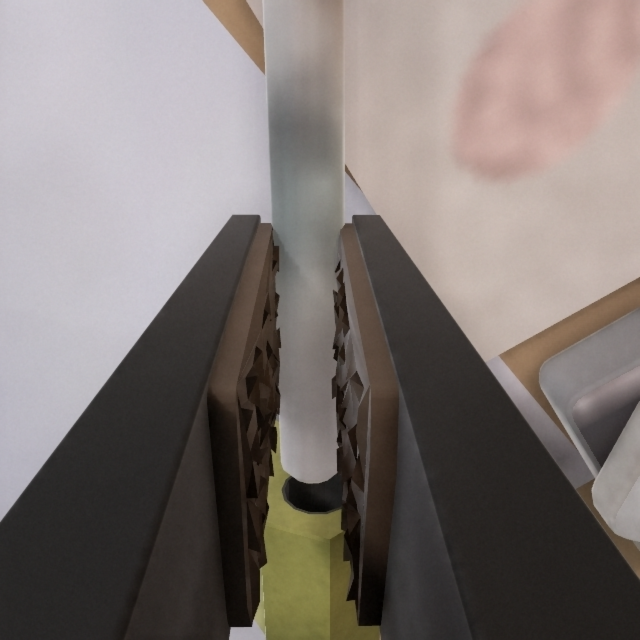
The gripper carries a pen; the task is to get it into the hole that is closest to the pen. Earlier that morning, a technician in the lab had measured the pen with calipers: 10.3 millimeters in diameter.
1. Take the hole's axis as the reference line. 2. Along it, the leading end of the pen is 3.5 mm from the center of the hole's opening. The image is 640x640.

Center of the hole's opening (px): x=317, y=489
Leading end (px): x=313, y=472
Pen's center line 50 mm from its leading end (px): x=306, y=147
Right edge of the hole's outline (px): x=351, y=488
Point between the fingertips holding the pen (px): x=306, y=300
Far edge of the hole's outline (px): x=317, y=468
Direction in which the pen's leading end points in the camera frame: [0.01, 0.96, 0.29]
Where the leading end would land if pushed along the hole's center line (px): x=313, y=489
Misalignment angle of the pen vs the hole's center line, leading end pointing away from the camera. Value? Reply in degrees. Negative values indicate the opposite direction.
-4
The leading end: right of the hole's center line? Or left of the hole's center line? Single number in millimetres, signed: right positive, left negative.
-0.8
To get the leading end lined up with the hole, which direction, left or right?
Right
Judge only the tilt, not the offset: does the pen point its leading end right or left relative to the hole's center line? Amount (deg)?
0°
